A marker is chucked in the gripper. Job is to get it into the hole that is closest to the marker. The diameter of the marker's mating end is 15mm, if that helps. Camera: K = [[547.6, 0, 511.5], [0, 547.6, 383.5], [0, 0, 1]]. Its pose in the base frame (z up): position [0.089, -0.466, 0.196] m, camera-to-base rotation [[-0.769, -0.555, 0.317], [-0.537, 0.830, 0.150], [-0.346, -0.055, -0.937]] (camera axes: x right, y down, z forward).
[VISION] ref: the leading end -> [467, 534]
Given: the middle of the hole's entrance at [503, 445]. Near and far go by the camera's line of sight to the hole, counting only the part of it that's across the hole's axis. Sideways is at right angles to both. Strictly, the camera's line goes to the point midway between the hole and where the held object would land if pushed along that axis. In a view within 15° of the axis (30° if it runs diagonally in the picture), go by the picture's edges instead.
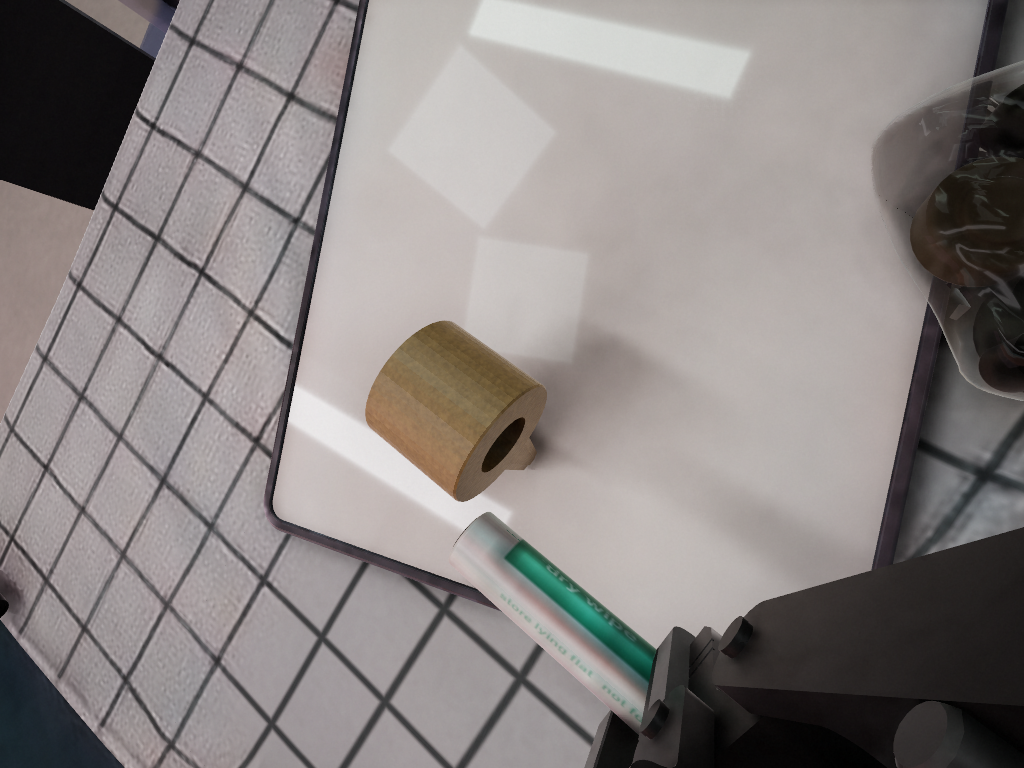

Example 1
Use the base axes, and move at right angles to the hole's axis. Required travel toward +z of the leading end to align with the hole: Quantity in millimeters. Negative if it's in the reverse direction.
-25.2
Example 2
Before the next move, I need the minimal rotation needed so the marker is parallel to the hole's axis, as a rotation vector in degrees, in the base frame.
[0, 0, 0]
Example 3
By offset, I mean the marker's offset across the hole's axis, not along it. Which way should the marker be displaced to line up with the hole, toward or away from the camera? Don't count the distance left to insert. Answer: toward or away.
away
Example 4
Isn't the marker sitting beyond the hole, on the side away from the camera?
No
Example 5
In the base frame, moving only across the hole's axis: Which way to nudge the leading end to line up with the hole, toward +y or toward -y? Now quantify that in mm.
15.7 mm -y
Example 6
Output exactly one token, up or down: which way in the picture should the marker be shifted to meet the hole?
up
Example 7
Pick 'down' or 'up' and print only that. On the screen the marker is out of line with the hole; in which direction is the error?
down
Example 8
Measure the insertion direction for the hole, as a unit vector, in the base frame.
[1.00, 0.00, 0.00]
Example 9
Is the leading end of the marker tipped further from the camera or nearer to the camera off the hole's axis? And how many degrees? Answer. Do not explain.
0 degrees
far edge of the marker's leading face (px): [473, 536]
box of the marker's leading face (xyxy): [445, 508, 488, 561]
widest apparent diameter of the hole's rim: 68 px
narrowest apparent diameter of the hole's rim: 18 px
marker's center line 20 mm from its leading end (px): [534, 592]
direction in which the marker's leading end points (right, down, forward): [-0.77, -0.56, 0.31]
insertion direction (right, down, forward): [-0.77, -0.55, 0.32]
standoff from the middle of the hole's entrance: 11.7 mm
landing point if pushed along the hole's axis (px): [431, 503]
